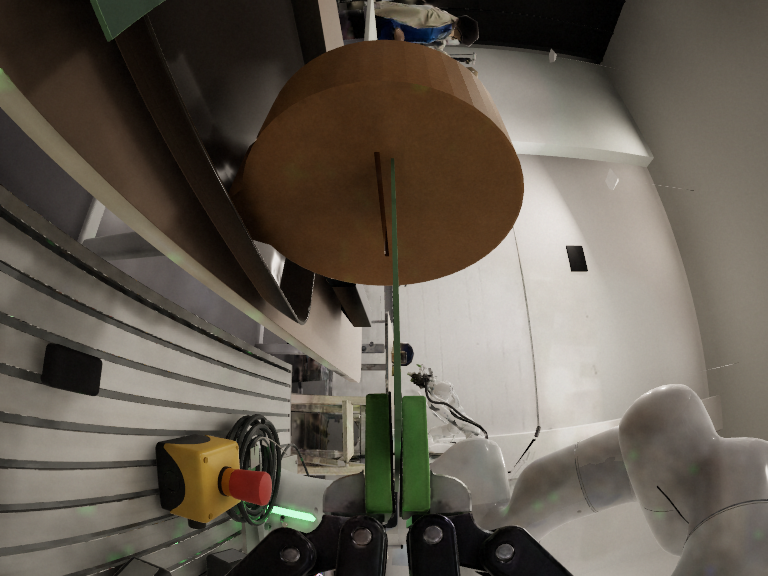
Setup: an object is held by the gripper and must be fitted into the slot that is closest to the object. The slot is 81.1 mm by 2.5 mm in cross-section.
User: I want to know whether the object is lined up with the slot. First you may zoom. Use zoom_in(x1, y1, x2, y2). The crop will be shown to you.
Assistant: zoom_in(140, 106, 610, 576)
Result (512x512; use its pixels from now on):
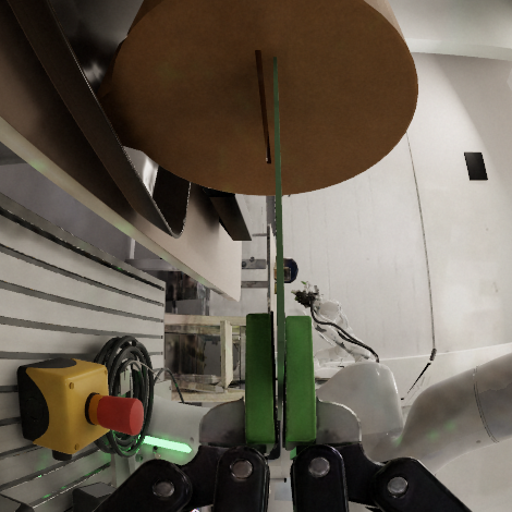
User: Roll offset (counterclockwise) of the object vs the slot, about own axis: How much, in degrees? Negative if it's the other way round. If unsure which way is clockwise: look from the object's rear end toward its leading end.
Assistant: -2
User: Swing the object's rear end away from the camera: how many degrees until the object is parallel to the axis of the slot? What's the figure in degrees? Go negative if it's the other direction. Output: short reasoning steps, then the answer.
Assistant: If it were straight, the object would be seen about 49° from end-on
It's seen about 36° from end-on
Its rear end leans 49 - 36 = 13° toward the camera, so its leading end points away from the camera
Answer: 13
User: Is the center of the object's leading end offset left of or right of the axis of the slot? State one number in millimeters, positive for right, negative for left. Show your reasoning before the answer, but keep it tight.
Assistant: Leading end at (276, 132), slot at (264, 115)
Gap along the axis ≈ 11.4 mm
Pushed straight in, it lands at (276, 115)
Its miss has a component of 11.7 px right
Scale that way ≈ 2.02 px/mm
Offset = 11.7 / 2.02 = 5.8 mm
Answer: 5.8
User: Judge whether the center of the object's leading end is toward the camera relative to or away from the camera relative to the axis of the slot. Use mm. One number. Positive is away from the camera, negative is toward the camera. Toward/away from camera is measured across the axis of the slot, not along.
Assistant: 0.1
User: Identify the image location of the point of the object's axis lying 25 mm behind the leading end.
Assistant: (276, 167)
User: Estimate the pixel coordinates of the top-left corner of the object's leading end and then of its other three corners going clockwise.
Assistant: (273, 56), (276, 56), (278, 191), (275, 192)
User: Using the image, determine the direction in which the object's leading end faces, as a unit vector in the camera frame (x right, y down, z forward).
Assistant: [0.01, -0.72, 0.70]
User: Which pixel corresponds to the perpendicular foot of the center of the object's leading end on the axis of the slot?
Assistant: (264, 132)
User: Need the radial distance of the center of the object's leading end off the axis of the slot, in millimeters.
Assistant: 5.8
